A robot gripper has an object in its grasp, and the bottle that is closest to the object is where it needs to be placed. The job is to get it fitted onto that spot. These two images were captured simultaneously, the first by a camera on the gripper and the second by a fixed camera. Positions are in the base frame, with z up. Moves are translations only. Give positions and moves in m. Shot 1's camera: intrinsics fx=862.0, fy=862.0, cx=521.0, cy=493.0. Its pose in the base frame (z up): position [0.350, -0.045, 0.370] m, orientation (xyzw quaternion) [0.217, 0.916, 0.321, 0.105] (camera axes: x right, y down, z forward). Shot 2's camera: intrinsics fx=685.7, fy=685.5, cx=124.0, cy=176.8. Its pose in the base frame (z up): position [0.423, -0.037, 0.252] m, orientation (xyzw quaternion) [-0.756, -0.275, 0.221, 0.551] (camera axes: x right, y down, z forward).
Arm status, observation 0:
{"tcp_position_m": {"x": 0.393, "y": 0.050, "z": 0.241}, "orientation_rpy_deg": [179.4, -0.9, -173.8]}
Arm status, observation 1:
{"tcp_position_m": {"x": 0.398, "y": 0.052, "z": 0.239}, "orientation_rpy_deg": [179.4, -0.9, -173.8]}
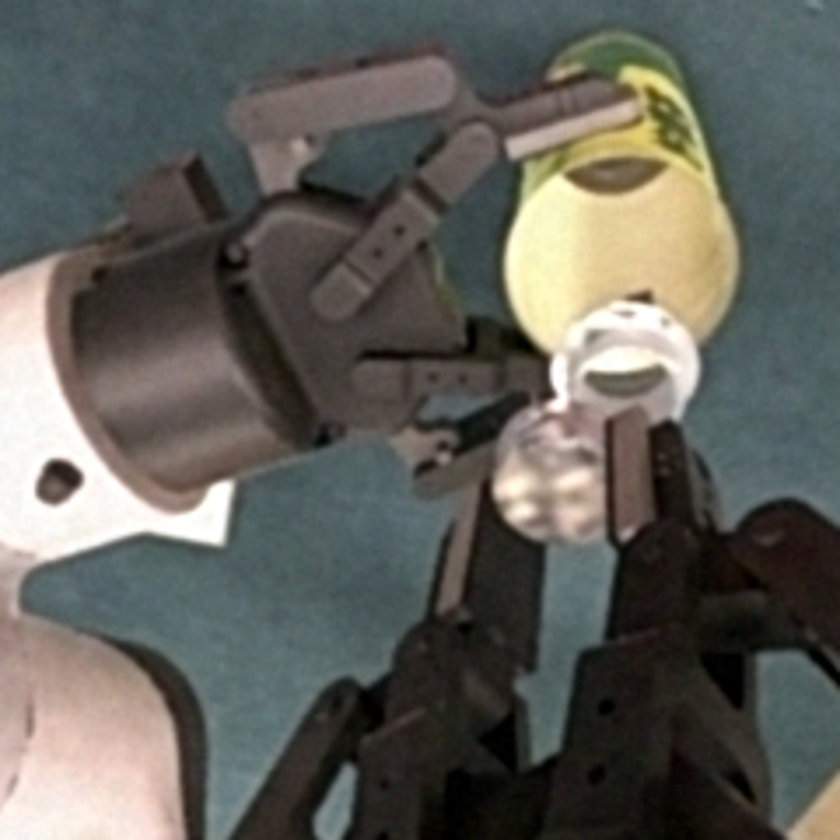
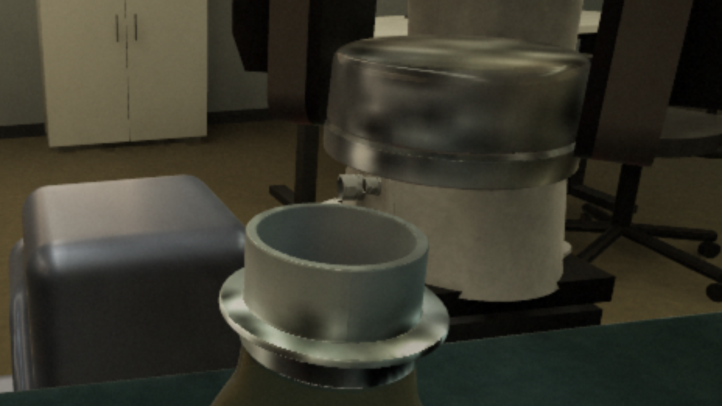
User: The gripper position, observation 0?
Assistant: {"x": 0.393, "y": 0.050, "z": 0.241}

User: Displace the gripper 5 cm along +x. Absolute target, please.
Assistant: {"x": 0.448, "y": 0.052, "z": 0.239}

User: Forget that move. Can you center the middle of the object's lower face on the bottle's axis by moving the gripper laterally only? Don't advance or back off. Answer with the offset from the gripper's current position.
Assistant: {"x": -0.014, "y": 0.001, "z": 0.000}
